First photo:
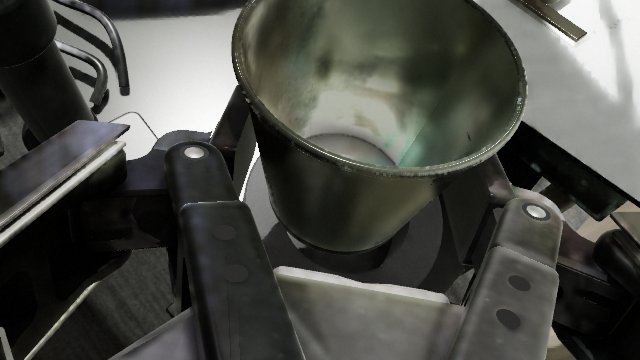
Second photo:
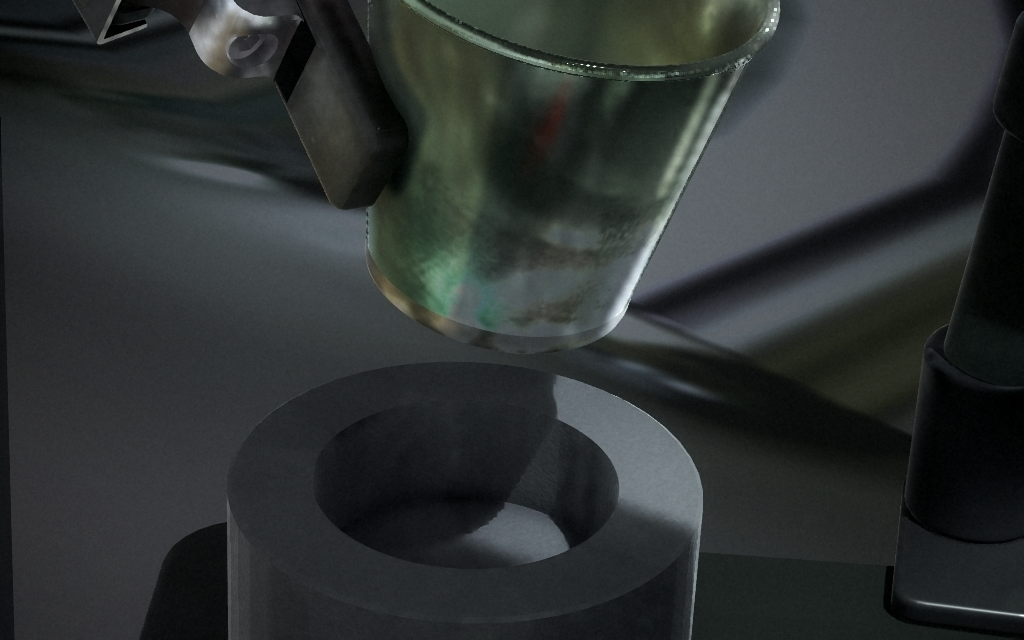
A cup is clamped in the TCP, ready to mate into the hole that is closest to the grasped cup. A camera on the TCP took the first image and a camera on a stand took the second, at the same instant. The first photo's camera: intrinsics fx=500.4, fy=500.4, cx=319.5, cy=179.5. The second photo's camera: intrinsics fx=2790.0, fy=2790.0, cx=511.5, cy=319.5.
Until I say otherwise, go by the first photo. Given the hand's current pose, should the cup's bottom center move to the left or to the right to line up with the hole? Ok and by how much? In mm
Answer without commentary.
11.9 mm right
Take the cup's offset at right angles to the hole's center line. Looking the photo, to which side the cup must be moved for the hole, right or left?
Right
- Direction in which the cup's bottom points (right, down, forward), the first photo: [-0.13, 0.55, 0.83]
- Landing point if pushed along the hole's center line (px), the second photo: (488, 439)
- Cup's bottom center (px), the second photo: (495, 278)
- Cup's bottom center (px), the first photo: (338, 193)
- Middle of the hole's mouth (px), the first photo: (346, 207)
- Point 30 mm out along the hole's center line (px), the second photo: (471, 333)
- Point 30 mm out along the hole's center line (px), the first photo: (368, 178)
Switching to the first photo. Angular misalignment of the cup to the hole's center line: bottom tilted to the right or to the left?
Right
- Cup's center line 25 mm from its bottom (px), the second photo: (525, 158)
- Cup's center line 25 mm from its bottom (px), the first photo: (351, 149)
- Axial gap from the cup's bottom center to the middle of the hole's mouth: 33.3 mm
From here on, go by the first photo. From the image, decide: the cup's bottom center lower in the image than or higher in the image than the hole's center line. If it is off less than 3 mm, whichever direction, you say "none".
Lower
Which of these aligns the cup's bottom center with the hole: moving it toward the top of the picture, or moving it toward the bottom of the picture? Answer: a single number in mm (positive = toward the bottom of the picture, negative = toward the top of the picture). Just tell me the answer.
-7.9
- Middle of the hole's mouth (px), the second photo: (465, 480)
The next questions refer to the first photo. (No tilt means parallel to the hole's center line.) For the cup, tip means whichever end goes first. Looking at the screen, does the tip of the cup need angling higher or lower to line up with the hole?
Higher
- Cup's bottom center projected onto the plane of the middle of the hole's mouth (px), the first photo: (318, 224)
